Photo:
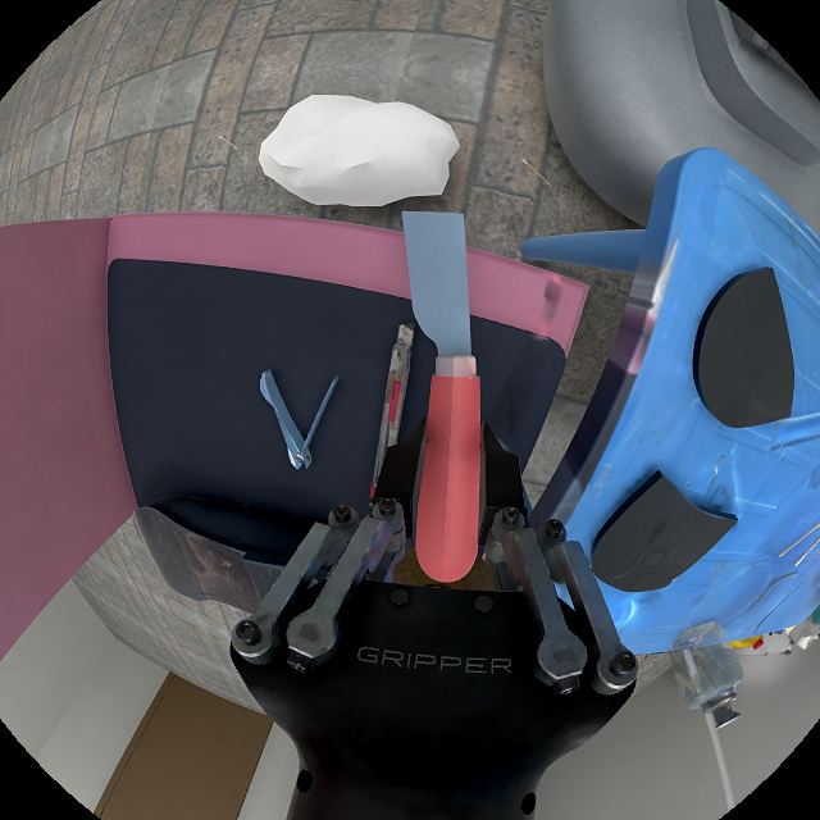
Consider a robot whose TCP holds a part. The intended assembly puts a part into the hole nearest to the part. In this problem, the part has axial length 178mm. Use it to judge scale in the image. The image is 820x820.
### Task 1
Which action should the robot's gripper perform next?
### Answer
Swing the part's rear end 10° right and 10° to the near side, pivoting on its leading end. Move the part 2.0 mm right and 2.7 mm to the far side. Then slide it straight in.
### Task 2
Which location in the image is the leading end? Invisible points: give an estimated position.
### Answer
[444, 575]
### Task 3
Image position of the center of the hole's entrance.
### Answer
[444, 589]
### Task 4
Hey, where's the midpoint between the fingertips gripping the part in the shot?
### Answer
[454, 422]
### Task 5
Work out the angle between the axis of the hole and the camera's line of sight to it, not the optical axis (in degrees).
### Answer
39
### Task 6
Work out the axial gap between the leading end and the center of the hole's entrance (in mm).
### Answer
15.2
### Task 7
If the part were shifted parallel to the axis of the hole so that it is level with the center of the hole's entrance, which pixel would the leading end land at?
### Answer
[439, 592]
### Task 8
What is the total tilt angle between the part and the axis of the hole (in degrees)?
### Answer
14
